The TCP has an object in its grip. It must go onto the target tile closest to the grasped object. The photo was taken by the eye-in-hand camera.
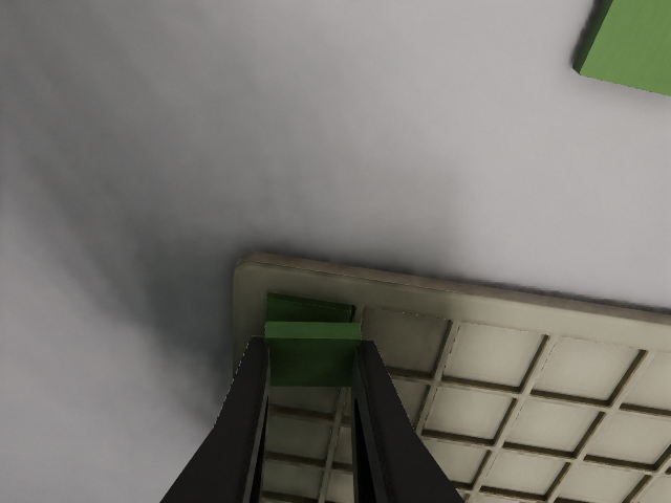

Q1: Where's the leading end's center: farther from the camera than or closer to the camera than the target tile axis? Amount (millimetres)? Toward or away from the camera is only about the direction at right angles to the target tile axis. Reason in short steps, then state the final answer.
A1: Leading end at [312, 347], target tile at [305, 335]
Gap along the axis ≈ 9.7 mm
Pushed straight on, it lands at [316, 324]
Its miss has a component of 13.3 px closer to the camera
Scale that way ≈ 2.42 px/mm
Offset = 13.3 / 2.42 = 5.5 mm
Final answer: 5.5 mm closer

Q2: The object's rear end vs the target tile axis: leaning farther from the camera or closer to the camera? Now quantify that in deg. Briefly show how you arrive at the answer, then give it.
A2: Leading end at [312, 347]
10 mm back along its center line: [311, 379]
If it were straight, that would be at [307, 374]
The difference has a component of 4.6 px farther from the camera
At about 2.54 px/mm, that's 4.6 / 2.54 = 1.8 mm
Its rear end leans asin(1.8 / 10) = 10° that way, so its leading end points closer to the camera
Final answer: 10 deg farther

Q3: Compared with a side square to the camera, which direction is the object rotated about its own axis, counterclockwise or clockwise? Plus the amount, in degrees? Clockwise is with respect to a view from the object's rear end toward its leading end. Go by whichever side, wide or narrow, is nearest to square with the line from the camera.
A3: 1 deg clockwise
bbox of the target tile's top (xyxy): [262, 297, 351, 370]
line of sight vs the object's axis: 57 deg
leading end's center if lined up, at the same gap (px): [300, 359]
